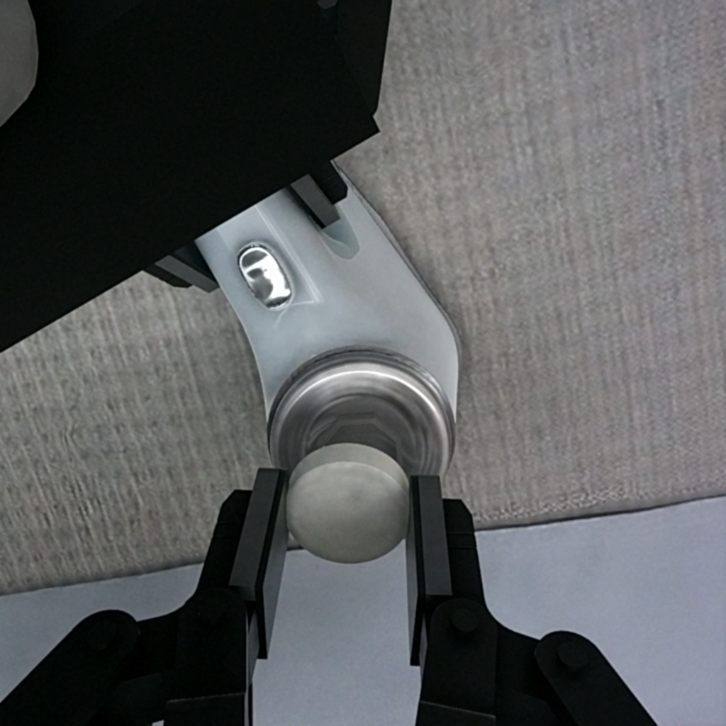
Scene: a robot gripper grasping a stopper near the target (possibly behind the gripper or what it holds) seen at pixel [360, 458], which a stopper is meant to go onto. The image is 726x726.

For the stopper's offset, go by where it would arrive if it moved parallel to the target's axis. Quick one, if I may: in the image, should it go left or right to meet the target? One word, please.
right

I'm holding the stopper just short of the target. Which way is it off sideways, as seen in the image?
Left.

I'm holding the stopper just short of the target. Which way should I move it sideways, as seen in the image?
Right.

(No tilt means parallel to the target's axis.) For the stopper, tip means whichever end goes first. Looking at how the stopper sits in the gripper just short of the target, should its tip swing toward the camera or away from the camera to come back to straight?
Its tip should swing 11° away from the camera.
